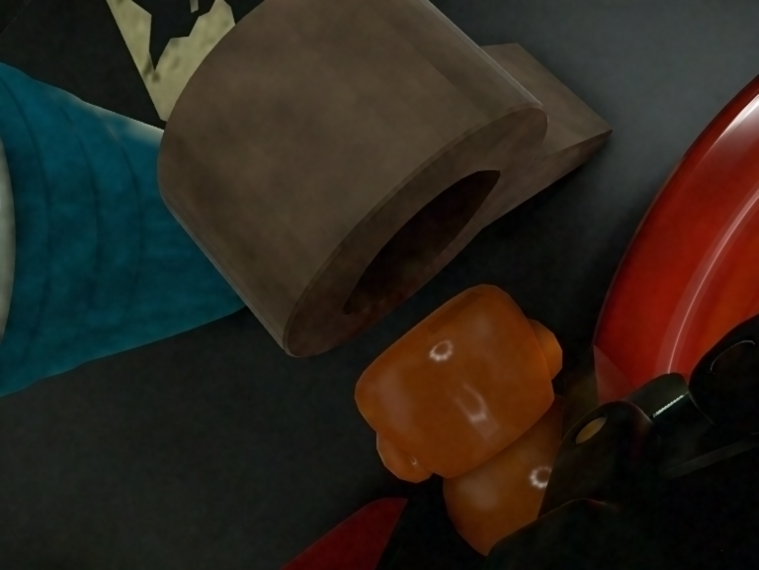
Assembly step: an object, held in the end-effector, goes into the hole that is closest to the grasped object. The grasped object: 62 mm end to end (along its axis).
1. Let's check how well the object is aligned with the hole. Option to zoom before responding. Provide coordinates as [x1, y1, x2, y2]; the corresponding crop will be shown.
[210, 60, 660, 510]
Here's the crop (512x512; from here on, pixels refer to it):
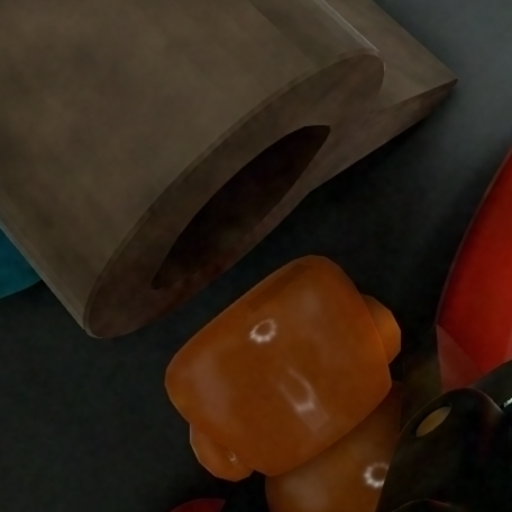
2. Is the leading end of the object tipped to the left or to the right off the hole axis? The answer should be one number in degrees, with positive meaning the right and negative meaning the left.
4
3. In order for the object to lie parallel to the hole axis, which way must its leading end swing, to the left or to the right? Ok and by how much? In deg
4° left
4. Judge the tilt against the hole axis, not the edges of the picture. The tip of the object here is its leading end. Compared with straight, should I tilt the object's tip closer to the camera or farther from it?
Farther from the camera.
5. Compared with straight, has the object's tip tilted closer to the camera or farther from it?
Closer to the camera.
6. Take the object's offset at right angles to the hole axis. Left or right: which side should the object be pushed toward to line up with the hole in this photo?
right
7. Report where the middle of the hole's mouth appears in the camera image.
(241, 209)
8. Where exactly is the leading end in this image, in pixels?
(230, 305)
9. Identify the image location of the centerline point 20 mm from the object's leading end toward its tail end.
(305, 400)
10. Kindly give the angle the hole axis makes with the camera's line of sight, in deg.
76
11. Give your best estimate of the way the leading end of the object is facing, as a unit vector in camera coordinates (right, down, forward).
[-0.62, -0.77, 0.14]
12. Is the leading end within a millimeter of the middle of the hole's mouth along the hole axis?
no
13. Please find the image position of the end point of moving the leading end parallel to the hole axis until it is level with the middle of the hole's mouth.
(187, 258)
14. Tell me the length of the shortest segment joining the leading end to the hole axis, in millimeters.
13
